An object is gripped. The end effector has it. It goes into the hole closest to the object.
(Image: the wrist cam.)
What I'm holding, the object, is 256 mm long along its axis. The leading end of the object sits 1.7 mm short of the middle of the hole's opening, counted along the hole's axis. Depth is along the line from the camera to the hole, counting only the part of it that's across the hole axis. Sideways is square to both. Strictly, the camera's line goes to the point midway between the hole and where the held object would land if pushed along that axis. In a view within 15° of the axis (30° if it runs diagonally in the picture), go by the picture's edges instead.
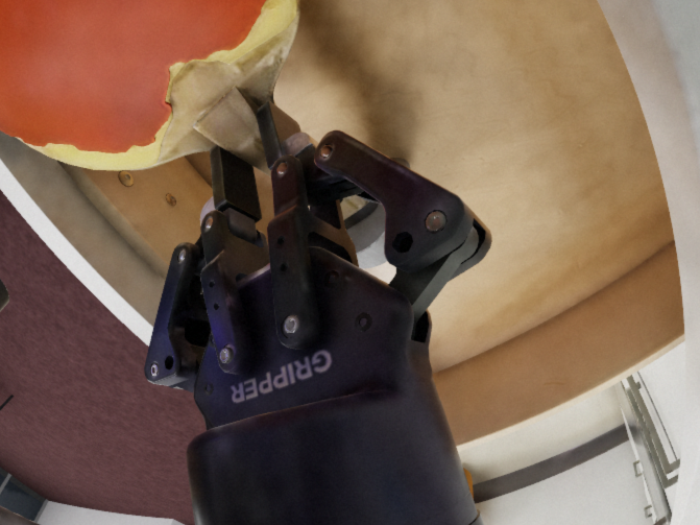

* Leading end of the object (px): (349, 199)
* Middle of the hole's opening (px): (350, 204)
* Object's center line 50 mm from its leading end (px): (293, 157)
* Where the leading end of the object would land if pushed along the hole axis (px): (351, 200)
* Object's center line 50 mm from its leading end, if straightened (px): (293, 158)

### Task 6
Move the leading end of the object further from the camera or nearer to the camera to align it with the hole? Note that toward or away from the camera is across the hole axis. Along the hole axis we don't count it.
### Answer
Nearer

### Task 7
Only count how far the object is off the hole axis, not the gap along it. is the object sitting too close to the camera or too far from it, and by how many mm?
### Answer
too far from the camera, 1.5 mm

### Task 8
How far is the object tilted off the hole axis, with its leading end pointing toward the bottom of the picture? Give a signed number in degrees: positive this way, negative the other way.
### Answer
1
